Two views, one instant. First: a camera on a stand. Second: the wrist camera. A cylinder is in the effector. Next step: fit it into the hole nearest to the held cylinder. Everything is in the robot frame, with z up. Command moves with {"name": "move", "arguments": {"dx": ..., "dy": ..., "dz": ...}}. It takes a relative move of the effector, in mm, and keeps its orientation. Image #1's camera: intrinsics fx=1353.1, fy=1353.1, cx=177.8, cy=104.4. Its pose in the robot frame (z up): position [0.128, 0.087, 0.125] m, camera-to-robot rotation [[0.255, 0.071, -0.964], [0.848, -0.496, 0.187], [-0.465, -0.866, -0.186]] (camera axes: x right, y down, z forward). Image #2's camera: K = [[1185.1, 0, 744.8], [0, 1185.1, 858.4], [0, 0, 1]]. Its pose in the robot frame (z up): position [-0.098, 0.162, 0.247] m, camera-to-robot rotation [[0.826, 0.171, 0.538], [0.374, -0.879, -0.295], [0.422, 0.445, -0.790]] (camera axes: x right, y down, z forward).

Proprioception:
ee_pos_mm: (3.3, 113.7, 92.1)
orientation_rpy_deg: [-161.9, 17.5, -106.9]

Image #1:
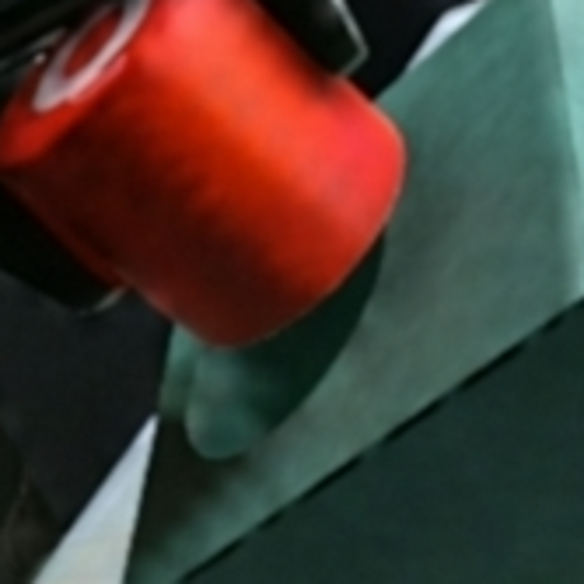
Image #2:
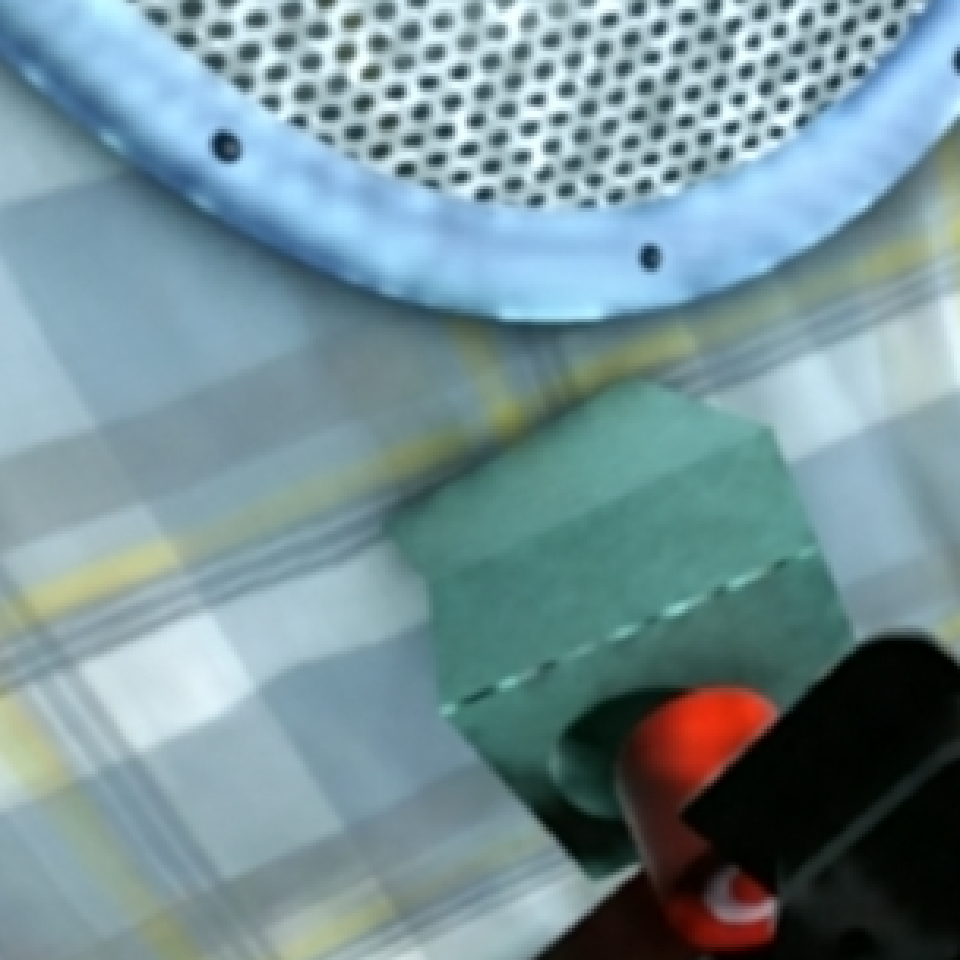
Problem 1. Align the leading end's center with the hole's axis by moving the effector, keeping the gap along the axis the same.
{"name": "move", "arguments": {"dx": -4.5, "dy": -7.2, "dz": -3.5}}
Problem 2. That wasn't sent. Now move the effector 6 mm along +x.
{"name": "move", "arguments": {"dx": 6.0, "dy": 0.0, "dz": 0.0}}
